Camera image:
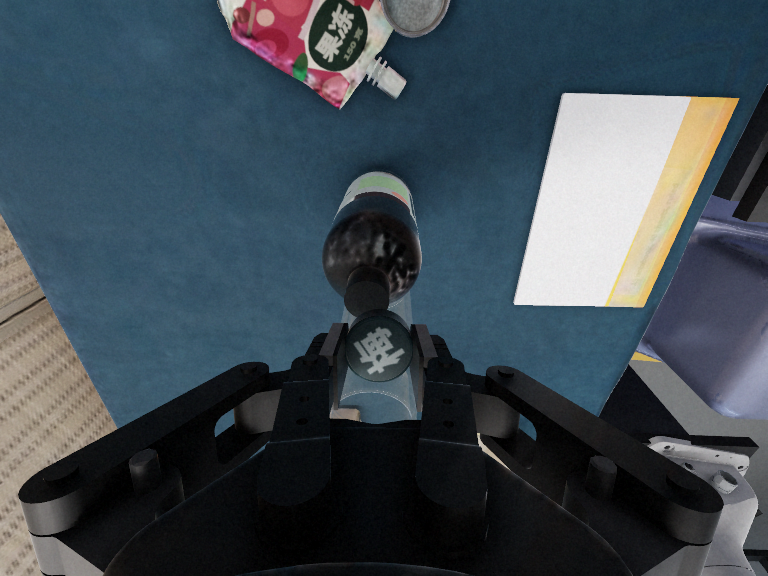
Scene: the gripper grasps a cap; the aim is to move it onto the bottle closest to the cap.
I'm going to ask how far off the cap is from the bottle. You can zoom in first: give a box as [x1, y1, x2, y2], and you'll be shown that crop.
[320, 270, 450, 400]
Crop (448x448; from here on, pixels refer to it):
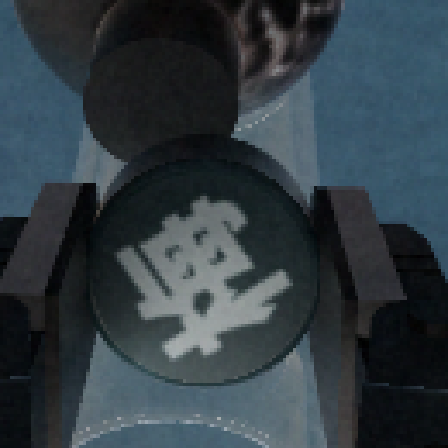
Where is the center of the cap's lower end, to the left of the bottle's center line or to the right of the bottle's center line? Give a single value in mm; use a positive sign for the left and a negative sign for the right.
-7.8
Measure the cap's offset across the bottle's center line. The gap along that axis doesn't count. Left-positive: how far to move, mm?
7.8 mm
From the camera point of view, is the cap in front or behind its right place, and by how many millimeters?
Behind, 3.3 mm
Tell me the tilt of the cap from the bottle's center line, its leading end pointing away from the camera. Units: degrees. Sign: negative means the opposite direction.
21
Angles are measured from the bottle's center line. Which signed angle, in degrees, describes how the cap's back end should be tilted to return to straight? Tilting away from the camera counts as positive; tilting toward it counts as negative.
+21°
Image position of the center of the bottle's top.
(161, 106)
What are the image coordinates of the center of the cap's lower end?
(204, 241)
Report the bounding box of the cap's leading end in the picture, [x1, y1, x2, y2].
[94, 133, 314, 345]
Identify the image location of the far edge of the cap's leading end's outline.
(194, 345)
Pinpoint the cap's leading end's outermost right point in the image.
(314, 250)
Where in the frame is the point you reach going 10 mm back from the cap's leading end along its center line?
(203, 266)
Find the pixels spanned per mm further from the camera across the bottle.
5.5
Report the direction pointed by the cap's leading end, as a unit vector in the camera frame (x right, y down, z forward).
[0.00, -0.16, 0.99]
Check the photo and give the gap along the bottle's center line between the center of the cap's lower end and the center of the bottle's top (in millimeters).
27.5
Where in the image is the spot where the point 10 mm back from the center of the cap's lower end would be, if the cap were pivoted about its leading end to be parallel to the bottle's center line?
(201, 291)
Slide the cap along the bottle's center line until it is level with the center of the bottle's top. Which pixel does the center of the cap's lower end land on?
(209, 128)
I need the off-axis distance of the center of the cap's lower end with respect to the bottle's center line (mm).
8.4
